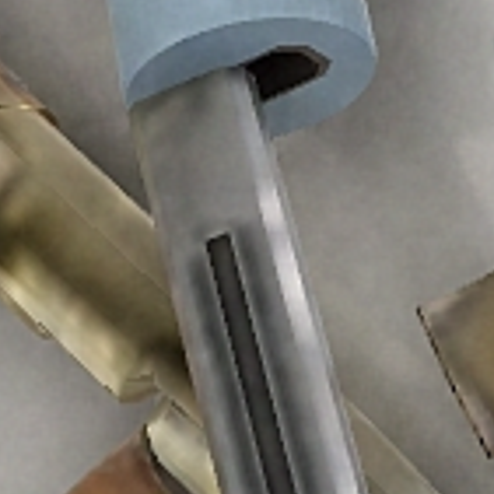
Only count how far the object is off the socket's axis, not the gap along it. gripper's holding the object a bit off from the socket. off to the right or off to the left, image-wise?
to the left
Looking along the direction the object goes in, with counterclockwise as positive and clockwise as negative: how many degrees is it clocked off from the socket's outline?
-11°
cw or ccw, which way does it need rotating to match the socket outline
ccw
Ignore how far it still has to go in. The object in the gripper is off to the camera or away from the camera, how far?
To the camera, 1.4 mm.
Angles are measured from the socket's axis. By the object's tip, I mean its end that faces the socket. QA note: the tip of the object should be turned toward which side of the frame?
Right
